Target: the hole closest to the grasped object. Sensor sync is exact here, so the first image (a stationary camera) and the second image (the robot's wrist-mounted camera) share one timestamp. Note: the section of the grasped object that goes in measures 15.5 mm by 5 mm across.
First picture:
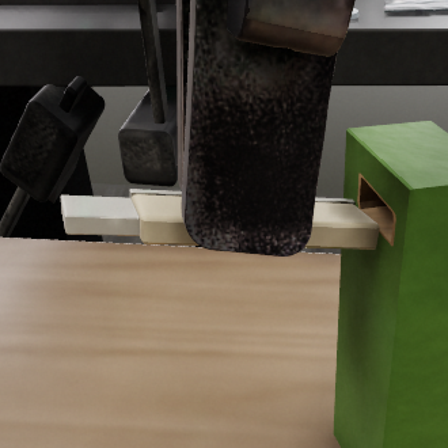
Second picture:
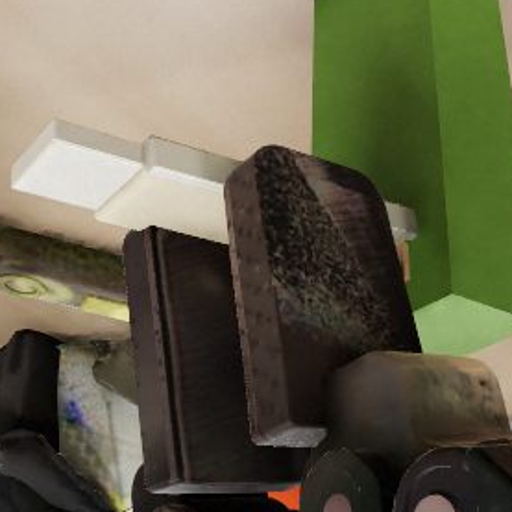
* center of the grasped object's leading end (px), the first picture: (365, 223)
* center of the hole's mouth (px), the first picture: (375, 208)
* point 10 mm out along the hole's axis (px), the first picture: (324, 215)
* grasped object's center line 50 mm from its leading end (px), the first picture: (97, 214)
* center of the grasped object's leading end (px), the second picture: (381, 244)
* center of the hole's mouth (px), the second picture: (365, 280)
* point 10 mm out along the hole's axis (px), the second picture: (312, 261)
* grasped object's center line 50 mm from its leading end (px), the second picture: (73, 166)
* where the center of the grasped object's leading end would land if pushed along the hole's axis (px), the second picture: (383, 244)
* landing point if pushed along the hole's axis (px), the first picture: (366, 223)

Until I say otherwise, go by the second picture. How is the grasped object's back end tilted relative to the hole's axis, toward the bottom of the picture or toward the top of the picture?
down

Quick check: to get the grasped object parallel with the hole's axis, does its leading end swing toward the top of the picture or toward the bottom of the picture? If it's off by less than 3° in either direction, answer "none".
down

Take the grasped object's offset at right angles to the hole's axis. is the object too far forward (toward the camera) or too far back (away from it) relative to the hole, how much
too far forward, 1 mm

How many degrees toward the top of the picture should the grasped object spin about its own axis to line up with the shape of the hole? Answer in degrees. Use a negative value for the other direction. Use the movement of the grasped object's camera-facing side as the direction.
-6

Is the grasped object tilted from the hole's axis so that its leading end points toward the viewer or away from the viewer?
away

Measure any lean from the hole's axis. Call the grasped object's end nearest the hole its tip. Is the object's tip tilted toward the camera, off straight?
No.

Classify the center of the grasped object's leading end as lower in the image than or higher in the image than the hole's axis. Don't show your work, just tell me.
higher

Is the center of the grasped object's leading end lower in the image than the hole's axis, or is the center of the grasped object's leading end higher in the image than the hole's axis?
higher

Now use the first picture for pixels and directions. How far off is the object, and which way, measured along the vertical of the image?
2 mm toward the bottom

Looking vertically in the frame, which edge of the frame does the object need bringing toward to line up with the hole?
The top edge

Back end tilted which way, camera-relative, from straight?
Toward the camera.

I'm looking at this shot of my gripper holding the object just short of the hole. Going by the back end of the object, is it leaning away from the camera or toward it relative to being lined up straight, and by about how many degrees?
Toward the camera, 3°
